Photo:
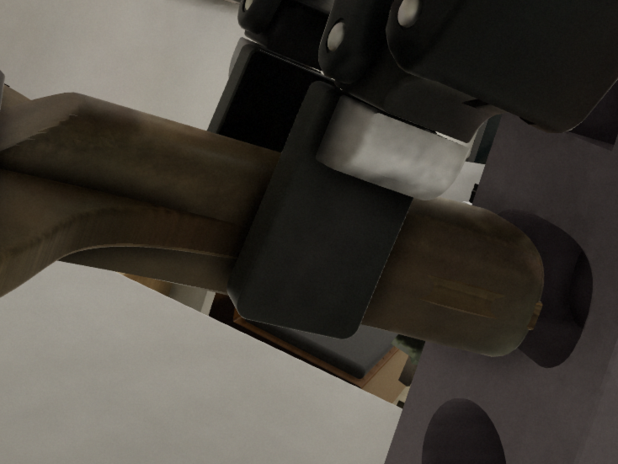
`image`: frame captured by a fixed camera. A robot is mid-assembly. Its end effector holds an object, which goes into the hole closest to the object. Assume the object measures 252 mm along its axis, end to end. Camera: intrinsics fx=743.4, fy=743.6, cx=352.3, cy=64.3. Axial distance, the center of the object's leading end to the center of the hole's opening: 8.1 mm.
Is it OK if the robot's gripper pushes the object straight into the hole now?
No. Swing the object's tail end 4.0° toward the bottom of the picture and 2.3° to the near side, pivoting on its leading end. Move the object 1.9 mm to the near side. Then guide it straight in.
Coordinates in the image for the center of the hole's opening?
[525, 283]
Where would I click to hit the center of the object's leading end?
[491, 280]
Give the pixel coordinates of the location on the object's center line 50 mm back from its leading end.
[279, 228]
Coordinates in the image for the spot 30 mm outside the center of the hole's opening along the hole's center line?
[413, 267]
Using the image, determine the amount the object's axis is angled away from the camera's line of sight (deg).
50.7°
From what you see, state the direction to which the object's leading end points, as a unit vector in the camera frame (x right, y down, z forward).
[0.85, 0.31, 0.42]
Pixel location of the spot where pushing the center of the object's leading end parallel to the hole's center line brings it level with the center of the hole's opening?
[519, 284]
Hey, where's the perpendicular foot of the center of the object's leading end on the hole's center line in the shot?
[497, 279]
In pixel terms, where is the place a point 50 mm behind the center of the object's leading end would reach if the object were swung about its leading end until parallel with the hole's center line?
[280, 249]
